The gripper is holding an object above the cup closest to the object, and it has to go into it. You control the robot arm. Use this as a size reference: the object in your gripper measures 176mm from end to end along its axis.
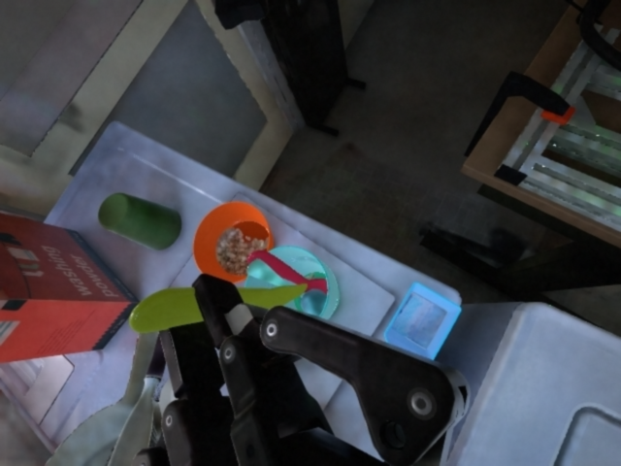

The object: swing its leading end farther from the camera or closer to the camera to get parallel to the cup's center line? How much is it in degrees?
4° farther
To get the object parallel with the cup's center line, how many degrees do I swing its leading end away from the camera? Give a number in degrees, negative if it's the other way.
+4
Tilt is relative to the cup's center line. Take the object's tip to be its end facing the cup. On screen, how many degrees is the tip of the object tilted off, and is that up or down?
6°, up
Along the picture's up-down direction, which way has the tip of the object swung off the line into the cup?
Upward
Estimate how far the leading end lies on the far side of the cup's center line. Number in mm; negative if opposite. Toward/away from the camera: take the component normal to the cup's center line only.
-21.2
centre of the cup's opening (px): (285, 289)
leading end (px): (304, 290)
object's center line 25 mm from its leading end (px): (294, 291)
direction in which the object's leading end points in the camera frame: [0.33, 0.15, 0.93]
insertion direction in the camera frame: [0.24, 0.24, 0.94]
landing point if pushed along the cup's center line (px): (306, 291)
